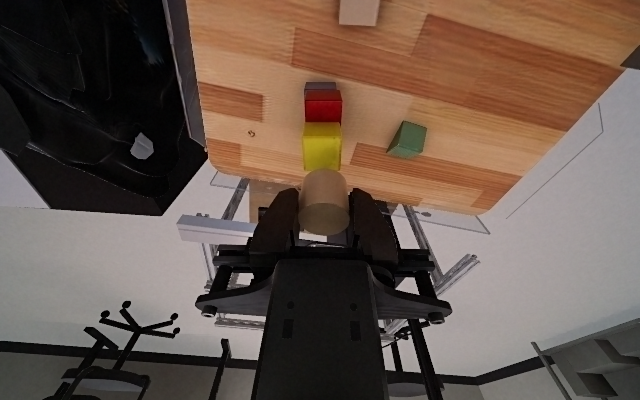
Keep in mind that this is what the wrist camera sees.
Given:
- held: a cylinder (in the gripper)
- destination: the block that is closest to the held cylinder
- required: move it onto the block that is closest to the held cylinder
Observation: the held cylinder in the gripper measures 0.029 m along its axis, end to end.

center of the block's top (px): (321, 155)
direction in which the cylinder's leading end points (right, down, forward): [0.03, -0.71, 0.71]
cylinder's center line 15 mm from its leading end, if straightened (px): (324, 201)
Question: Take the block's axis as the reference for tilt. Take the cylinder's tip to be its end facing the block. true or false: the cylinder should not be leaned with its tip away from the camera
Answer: false
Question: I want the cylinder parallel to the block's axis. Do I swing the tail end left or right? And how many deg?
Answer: 0°
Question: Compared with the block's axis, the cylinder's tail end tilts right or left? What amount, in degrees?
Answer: 0°
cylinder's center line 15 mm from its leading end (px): (324, 202)
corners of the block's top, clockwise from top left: (301, 137), (341, 137), (340, 171), (303, 172)
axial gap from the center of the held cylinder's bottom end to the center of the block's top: 32 mm
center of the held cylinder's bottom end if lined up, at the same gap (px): (321, 180)
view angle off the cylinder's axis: 41°
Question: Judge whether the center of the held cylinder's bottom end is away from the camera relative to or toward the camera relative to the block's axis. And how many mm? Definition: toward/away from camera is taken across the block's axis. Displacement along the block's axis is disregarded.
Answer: 4 mm away
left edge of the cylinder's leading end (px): (301, 185)
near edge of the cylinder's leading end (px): (324, 167)
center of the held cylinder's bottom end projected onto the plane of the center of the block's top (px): (324, 160)
